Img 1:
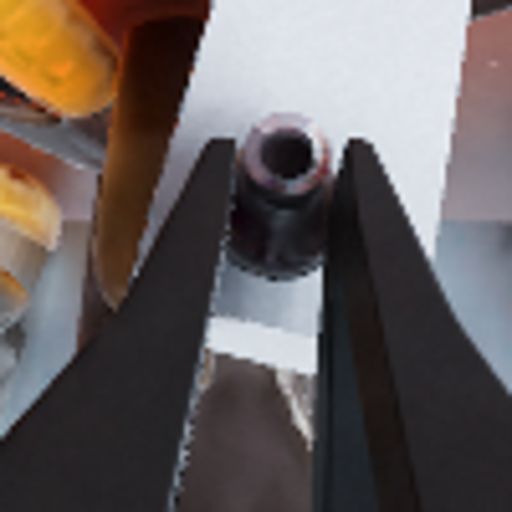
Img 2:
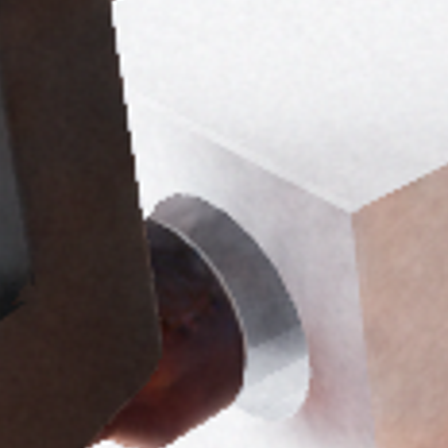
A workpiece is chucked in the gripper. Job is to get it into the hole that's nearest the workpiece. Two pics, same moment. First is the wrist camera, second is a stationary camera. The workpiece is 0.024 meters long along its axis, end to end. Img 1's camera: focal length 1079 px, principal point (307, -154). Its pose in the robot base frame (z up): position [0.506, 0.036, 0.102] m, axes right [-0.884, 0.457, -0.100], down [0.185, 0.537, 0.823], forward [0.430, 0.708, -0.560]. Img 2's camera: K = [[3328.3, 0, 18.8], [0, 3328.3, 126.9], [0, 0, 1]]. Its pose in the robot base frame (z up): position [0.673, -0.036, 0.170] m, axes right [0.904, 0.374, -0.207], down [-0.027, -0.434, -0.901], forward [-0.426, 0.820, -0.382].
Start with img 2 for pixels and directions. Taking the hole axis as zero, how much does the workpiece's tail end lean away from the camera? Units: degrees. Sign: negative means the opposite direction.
1
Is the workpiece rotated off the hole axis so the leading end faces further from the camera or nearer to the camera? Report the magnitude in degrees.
nearer, 1°
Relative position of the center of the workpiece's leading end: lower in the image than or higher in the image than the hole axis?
higher
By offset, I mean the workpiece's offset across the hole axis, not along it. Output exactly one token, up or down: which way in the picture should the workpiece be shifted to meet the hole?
down
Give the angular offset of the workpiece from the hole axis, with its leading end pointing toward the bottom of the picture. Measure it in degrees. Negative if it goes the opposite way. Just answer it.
-2
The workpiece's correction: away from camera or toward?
Away from the camera.
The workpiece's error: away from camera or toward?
Toward the camera.
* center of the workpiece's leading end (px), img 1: (275, 218)
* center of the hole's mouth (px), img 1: (276, 211)
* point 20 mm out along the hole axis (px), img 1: (289, 166)
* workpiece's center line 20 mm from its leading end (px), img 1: (289, 166)
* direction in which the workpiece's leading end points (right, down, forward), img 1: [-0.10, 0.58, 0.81]
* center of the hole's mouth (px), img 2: (225, 306)
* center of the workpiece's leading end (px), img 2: (187, 303)
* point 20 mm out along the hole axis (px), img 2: (4, 420)
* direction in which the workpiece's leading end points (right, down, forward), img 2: [0.80, -0.41, 0.44]
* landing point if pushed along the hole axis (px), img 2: (221, 285)
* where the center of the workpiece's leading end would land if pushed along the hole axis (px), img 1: (274, 224)
